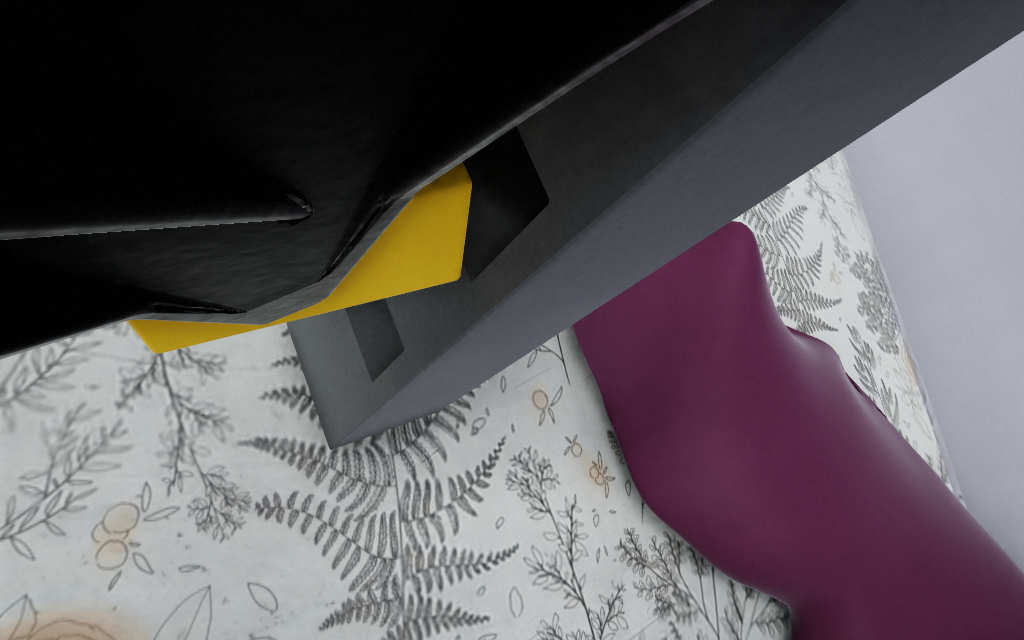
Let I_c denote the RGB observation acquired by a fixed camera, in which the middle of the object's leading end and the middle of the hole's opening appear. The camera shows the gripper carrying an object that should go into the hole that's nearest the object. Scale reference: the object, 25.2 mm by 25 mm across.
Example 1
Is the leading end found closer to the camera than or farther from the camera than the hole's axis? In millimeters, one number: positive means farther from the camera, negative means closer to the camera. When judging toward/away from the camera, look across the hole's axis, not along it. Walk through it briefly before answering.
Leading end at [442, 178], hole at [474, 172]
Gap along the axis ≈ 6.2 mm
Pushed straight in, it lands at [473, 175]
Its miss has a component of 0.9 px farther from the camera
Scale that way ≈ 3.12 px/mm
Offset = 0.9 / 3.12 = 0.3 mm
Answer: 0.3

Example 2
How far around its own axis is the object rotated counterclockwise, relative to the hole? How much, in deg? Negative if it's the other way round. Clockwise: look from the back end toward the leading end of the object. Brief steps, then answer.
Across its leading end, its midline runs from [420, 126] to [467, 237]
Matched to the hole, that would run from [421, 115] to [465, 246]
So it's rolled about 13° counterclockwise
Answer: 13

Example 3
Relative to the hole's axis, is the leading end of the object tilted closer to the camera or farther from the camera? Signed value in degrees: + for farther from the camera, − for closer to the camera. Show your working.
If it were straight, the object would be seen about 60° from end-on
It's seen about 76° from end-on
Its back end leans 76 - 60 = 16° farther from the camera, so its leading end points closer to the camera
Answer: -16

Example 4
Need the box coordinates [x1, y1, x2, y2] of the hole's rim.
[416, 41, 550, 282]

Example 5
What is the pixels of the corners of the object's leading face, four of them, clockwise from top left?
[421, 65], [475, 182], [462, 280], [419, 176]

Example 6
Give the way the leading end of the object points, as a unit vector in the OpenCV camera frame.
[0.92, -0.25, 0.30]

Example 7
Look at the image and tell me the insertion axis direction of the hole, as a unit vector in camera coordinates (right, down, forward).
[0.80, -0.23, 0.55]
